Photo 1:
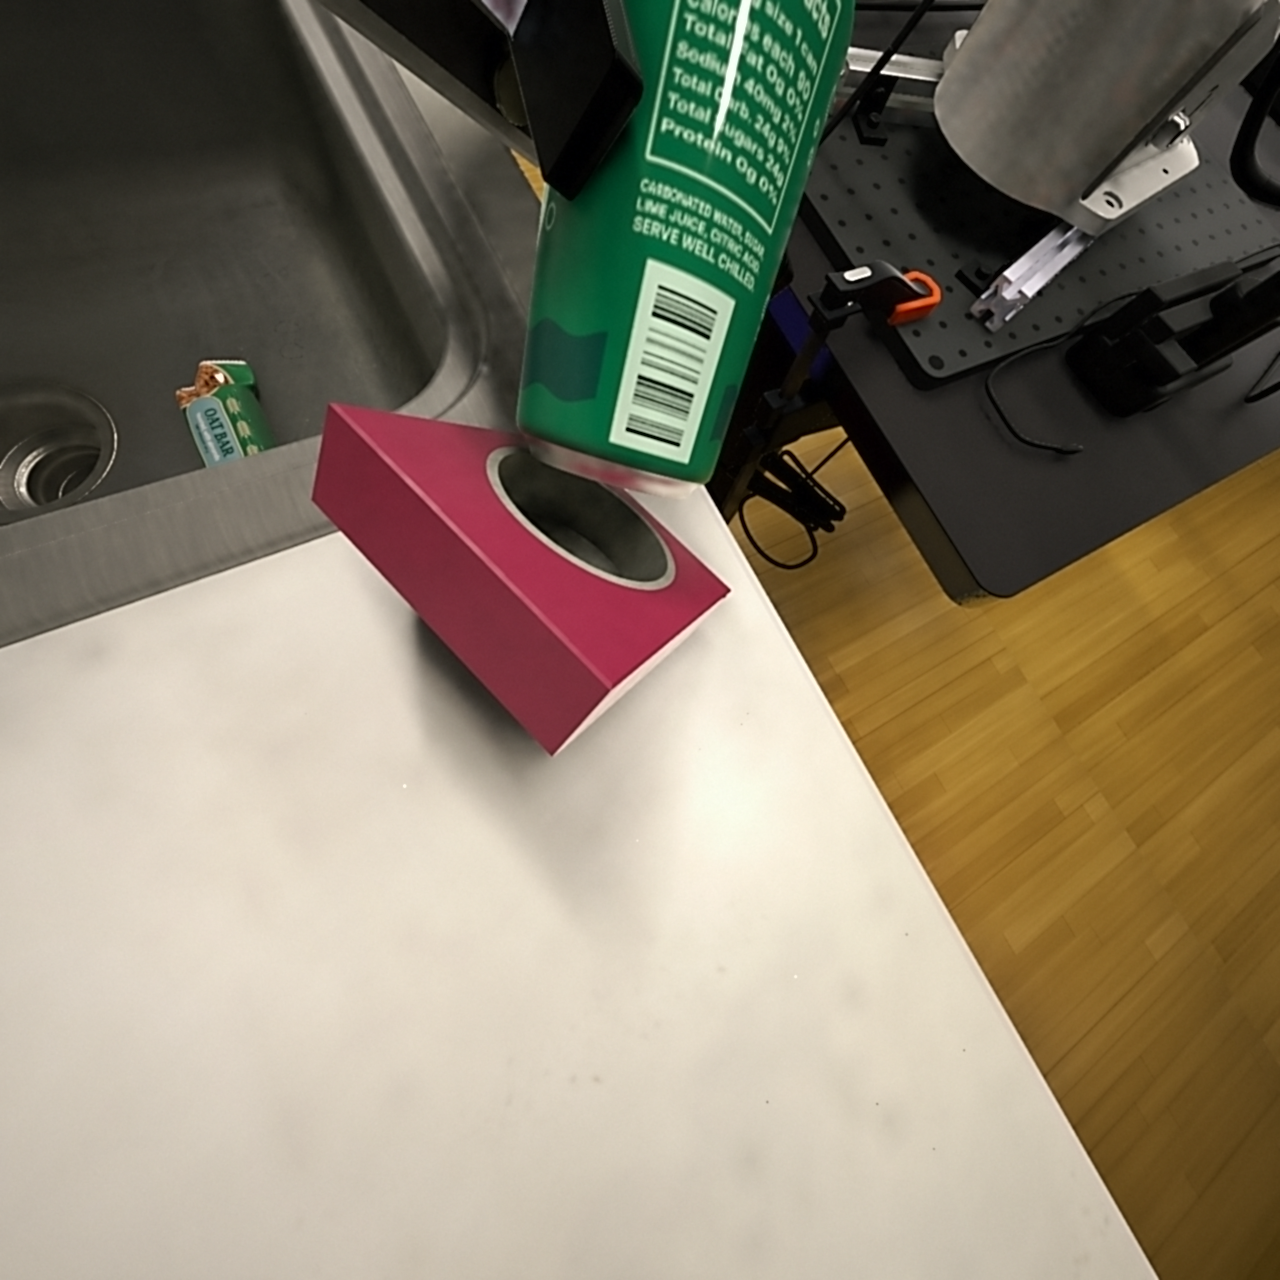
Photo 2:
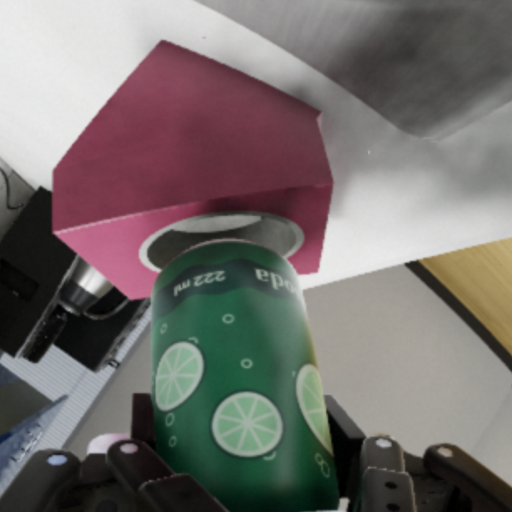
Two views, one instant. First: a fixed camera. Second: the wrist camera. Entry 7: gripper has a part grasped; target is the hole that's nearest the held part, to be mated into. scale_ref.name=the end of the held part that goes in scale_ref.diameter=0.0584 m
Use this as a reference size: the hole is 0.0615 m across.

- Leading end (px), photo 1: (611, 476)
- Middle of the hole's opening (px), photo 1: (591, 514)
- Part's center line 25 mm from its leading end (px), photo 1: (631, 383)
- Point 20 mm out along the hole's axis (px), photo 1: (624, 461)
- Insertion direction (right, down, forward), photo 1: [-0.56, 0.65, 0.52]
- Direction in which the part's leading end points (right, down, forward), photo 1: [-0.26, 0.87, 0.42]
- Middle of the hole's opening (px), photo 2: (222, 249)
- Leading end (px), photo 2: (224, 281)
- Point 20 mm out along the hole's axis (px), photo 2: (228, 295)
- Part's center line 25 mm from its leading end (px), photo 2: (230, 331)
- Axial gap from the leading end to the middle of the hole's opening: 14.1 mm
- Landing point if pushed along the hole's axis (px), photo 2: (220, 249)
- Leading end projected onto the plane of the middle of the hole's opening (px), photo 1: (588, 513)
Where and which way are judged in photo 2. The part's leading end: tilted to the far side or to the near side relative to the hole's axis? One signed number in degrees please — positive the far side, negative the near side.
22
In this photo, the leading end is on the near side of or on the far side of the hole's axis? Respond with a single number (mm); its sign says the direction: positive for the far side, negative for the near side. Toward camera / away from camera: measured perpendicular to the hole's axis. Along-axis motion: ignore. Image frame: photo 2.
-0.6
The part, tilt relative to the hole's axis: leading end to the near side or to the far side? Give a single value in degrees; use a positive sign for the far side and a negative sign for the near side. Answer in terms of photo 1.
-11
